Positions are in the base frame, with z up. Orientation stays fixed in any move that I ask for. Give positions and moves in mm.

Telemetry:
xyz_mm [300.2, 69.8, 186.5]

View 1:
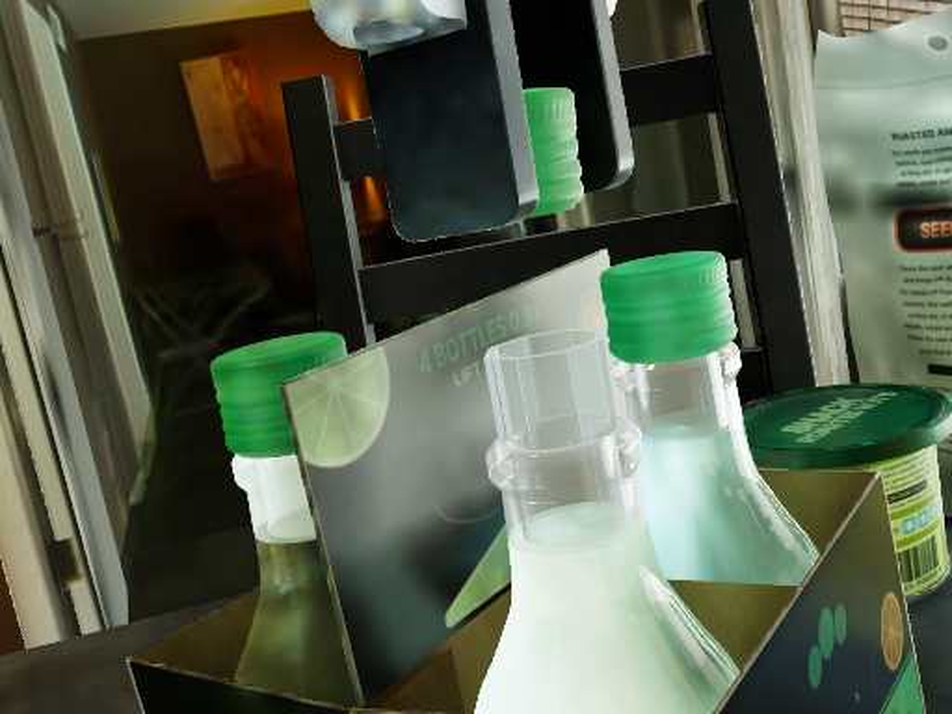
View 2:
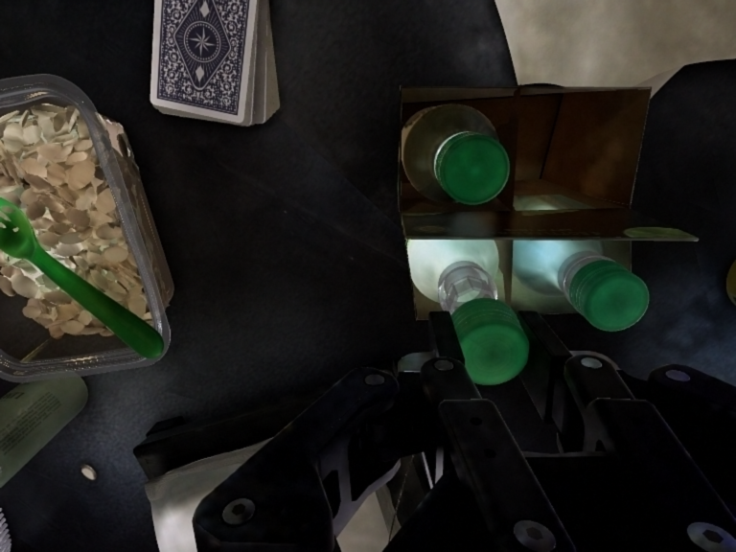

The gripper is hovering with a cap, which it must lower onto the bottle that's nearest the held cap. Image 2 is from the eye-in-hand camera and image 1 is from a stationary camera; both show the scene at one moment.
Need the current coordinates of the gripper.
[300.2, 69.8, 186.5]

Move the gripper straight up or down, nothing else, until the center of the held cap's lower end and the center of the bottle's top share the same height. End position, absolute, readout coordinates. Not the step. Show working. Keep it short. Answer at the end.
Now at [300.2, 69.8, 186.5]
Move by [0.0, 0.0, -21.3]
x: 300.2 + 0.0 = 300.2
y: 69.8 + 0.0 = 69.8
z: 186.5 - 21.3 = 165.2
Answer: [300.2, 69.8, 165.2]
